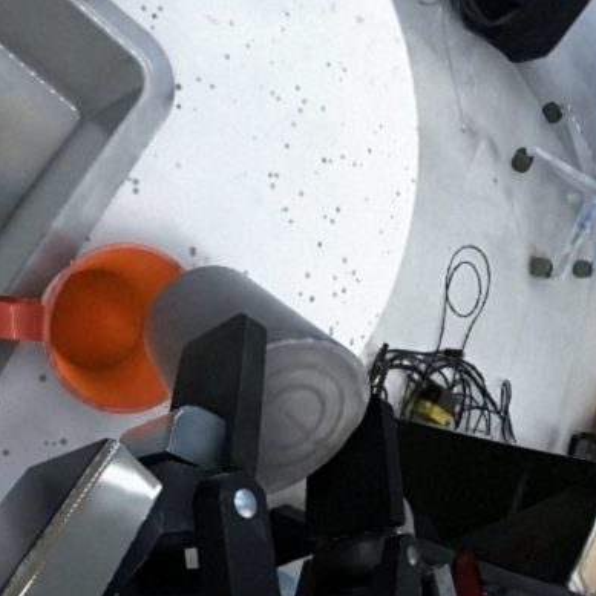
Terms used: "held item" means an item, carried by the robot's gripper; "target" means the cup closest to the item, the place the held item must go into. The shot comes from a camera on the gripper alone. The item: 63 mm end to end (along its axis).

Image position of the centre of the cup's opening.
x=129, y=329
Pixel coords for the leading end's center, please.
x=207, y=327
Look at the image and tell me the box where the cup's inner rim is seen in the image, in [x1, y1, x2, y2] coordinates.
[50, 249, 200, 408]
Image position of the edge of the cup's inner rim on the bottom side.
x=112, y=408
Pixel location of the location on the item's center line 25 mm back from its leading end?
x=235, y=359
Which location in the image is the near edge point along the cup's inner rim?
x=52, y=310
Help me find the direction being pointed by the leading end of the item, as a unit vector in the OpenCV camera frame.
[-0.38, -0.11, 0.92]
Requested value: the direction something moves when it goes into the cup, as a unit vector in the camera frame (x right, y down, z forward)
[-0.55, 0.16, 0.82]
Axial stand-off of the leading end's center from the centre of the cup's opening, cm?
1.38 cm
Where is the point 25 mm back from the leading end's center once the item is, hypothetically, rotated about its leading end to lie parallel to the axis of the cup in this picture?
x=250, y=334
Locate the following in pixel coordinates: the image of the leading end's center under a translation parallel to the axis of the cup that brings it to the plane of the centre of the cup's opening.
x=187, y=323
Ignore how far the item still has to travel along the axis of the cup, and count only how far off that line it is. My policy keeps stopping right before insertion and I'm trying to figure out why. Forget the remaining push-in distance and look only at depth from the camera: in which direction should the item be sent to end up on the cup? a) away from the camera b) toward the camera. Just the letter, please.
b
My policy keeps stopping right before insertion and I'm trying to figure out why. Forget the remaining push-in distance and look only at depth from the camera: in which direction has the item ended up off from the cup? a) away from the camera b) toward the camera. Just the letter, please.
a
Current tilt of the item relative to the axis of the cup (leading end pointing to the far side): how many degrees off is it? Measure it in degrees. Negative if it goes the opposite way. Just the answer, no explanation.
+6
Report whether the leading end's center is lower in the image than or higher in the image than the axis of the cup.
higher
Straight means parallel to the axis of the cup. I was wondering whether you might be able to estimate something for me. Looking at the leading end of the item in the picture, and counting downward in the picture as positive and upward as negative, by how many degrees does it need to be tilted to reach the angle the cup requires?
+18°
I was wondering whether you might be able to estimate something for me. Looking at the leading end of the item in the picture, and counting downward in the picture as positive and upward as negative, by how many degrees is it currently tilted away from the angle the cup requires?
-18°
